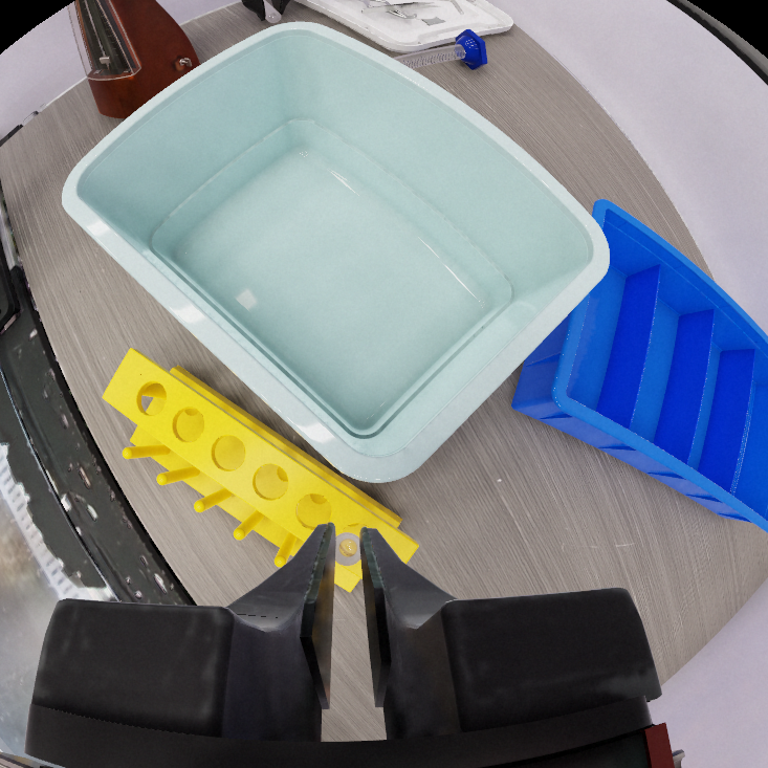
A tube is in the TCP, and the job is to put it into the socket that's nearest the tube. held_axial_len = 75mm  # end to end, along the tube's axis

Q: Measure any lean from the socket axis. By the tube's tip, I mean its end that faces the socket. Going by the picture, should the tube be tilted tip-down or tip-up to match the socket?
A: tip-up
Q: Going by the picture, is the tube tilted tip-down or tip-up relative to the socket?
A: tip-down
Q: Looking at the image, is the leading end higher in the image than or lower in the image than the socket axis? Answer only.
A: higher
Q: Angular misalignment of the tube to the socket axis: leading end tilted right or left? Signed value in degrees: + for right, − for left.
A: 1
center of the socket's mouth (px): [357, 540]
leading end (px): [348, 547]
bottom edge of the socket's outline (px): [357, 557]
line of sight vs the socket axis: 14 deg
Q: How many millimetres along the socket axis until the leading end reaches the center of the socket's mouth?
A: Hard to tell from nearly end-on: about 26 to 52 mm. A look from the side would settle it.
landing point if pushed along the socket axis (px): [347, 534]
